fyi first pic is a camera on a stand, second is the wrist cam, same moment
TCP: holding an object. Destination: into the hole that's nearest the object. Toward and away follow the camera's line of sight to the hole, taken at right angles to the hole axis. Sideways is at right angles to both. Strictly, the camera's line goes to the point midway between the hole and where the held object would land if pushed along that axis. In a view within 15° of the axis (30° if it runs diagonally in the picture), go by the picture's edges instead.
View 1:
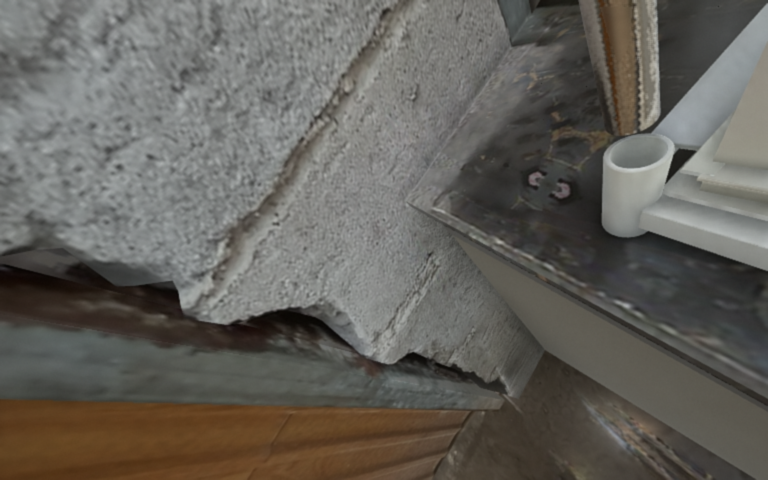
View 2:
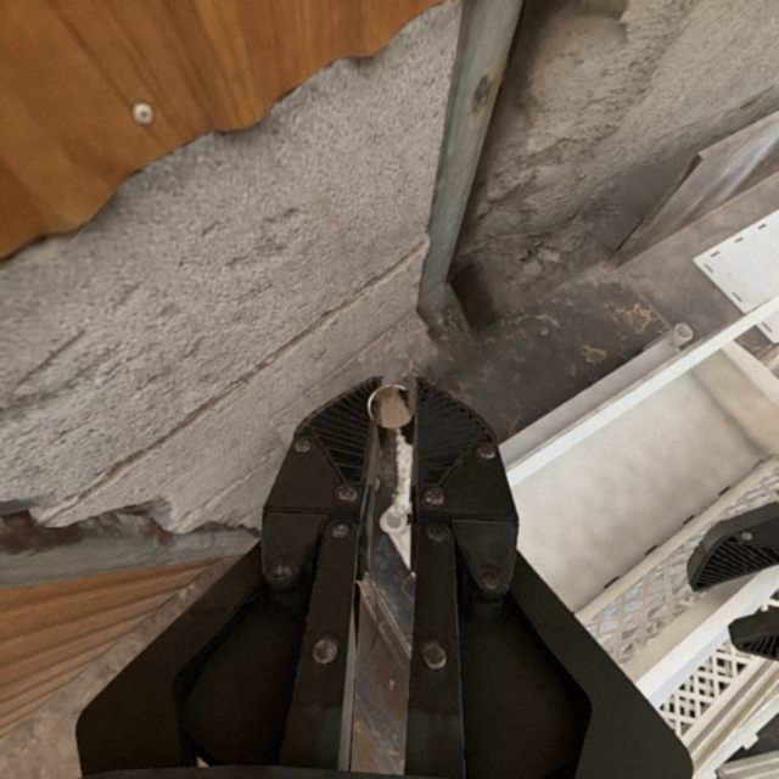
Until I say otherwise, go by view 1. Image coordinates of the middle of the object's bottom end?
(631, 119)
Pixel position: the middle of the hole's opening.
(636, 151)
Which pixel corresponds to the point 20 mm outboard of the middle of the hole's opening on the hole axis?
(643, 110)
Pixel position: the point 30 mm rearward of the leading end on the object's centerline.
(622, 50)
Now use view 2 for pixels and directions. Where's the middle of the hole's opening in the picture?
(395, 519)
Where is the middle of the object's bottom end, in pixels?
(399, 507)
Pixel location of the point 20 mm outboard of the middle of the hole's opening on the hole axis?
(397, 517)
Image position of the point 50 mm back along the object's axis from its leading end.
(398, 498)
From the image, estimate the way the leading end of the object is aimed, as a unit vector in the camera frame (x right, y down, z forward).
[0.03, 0.41, 0.91]
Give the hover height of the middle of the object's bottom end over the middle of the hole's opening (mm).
9.2 mm
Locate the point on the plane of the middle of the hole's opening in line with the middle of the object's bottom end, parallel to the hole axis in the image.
(397, 508)
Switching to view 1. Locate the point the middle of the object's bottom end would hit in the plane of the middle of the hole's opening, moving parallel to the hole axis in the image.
(629, 137)
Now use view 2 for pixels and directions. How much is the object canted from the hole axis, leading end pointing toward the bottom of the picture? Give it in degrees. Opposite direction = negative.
3
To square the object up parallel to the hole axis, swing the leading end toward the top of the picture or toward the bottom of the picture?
Up
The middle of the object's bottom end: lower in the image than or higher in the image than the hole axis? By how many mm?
Higher, 8.5 mm
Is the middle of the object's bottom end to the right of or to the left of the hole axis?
Right
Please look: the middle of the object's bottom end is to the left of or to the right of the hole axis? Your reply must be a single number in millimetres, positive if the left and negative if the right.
-2.2
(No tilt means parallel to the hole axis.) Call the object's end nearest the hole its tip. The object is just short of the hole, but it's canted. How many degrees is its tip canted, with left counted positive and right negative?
-7°
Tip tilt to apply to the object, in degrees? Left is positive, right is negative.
+7°
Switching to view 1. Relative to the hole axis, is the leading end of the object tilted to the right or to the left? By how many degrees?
Right, 7°
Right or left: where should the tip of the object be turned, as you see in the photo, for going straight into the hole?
left
